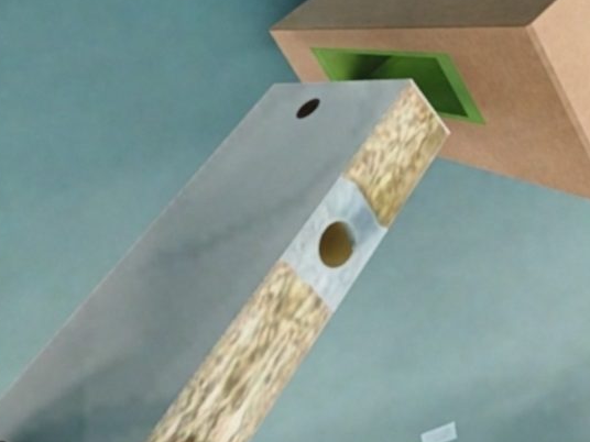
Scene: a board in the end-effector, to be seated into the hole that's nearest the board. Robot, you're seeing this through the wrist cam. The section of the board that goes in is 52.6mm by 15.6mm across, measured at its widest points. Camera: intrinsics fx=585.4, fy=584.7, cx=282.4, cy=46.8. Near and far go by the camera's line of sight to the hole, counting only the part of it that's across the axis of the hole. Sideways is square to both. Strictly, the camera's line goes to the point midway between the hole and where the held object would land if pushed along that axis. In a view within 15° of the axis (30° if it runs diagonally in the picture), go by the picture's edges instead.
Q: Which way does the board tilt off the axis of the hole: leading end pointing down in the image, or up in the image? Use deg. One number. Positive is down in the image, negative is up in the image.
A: -10.2
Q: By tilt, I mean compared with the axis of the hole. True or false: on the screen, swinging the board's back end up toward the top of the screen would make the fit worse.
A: False
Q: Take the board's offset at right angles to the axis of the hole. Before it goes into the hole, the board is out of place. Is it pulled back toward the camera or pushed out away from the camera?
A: Pulled back
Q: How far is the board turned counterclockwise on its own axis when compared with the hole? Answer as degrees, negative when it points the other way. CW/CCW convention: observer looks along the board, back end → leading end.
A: -0.4
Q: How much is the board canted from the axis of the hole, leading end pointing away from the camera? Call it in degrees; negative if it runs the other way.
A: +4.9
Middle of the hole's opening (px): x=383, y=79
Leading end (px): x=349, y=104
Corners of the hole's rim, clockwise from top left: x=318, y=51, x=436, y=57, x=469, y=117, x=345, y=95
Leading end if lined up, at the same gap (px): x=341, y=115
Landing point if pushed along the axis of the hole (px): x=393, y=67
